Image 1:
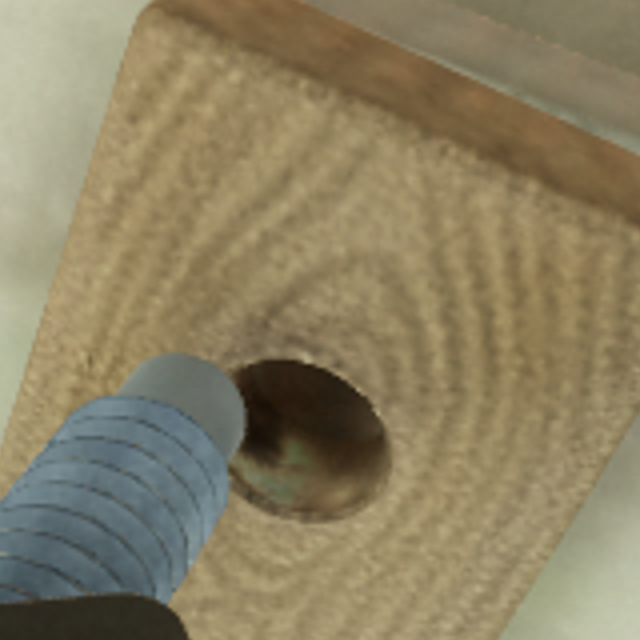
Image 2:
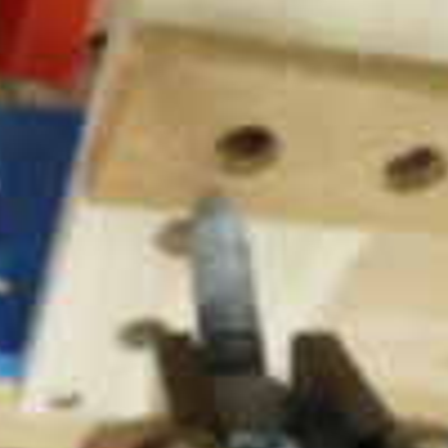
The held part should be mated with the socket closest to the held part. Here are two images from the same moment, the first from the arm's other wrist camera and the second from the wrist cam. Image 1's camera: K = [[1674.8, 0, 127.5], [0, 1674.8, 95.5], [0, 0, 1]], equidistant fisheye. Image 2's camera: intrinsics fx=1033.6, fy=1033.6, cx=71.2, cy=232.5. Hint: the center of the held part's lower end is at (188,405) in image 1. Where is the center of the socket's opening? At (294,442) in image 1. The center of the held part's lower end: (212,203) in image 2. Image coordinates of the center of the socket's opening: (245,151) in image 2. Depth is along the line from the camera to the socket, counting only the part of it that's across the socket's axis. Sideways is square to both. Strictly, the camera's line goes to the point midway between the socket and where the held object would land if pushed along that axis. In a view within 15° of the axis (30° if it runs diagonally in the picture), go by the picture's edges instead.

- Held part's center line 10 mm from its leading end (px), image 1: (130,487)
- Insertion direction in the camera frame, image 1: [0.38, -0.40, 0.84]
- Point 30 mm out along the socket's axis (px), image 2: (276,280)
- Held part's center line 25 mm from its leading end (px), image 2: (227,314)
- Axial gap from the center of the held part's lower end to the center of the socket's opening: 7.6 mm
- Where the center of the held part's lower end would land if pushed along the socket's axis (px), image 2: (206,173)
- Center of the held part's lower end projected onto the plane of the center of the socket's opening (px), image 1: (227,344)

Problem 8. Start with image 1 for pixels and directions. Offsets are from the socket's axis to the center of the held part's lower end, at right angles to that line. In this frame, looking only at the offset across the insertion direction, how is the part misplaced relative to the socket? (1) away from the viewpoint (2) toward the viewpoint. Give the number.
2

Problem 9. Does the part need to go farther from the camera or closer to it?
Farther from the camera, by 4.6 mm.

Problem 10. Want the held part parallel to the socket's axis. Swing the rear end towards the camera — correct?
No

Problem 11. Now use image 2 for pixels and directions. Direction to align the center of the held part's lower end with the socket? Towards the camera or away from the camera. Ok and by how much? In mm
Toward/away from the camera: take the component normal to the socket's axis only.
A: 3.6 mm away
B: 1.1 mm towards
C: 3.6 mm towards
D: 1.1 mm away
C

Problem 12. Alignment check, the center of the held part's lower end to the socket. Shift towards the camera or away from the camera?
Towards

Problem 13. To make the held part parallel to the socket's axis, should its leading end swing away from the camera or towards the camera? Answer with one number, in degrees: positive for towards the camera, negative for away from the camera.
1
